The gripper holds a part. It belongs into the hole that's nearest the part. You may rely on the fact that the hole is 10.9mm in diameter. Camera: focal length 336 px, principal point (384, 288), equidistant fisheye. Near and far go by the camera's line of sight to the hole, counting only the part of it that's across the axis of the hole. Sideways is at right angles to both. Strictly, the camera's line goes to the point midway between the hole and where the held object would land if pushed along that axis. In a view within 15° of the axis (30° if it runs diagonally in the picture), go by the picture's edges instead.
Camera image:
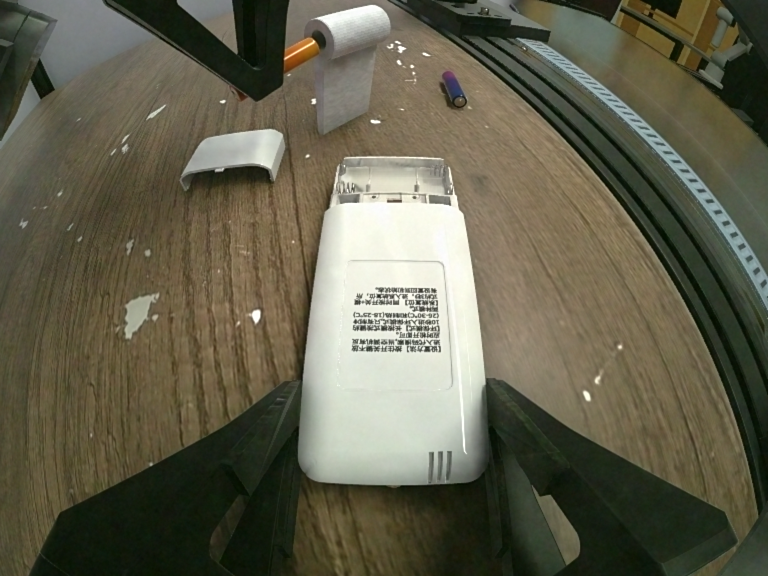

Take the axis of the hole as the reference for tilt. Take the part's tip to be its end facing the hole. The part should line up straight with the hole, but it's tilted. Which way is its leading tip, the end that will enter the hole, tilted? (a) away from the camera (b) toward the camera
b

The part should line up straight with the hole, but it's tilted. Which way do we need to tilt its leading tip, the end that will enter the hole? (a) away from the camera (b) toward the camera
a

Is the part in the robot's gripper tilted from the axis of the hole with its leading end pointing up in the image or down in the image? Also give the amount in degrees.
Up, 8°

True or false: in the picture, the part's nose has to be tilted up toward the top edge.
False

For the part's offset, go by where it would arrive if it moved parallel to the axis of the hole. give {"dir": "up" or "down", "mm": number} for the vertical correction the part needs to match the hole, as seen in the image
{"dir": "up", "mm": 1.9}

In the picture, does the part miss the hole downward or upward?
It misses downward in the picture.

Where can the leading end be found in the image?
(313, 46)

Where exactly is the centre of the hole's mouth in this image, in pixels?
(318, 40)

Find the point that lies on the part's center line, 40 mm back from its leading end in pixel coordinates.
(241, 89)

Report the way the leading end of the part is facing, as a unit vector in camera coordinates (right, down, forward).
[0.71, -0.67, 0.19]

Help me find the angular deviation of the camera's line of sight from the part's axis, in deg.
63°

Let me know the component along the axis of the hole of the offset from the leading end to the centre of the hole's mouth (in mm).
3.5 mm

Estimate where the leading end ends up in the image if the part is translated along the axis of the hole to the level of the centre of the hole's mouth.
(319, 44)

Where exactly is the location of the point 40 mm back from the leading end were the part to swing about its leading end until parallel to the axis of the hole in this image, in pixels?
(239, 76)

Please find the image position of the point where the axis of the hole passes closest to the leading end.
(312, 42)
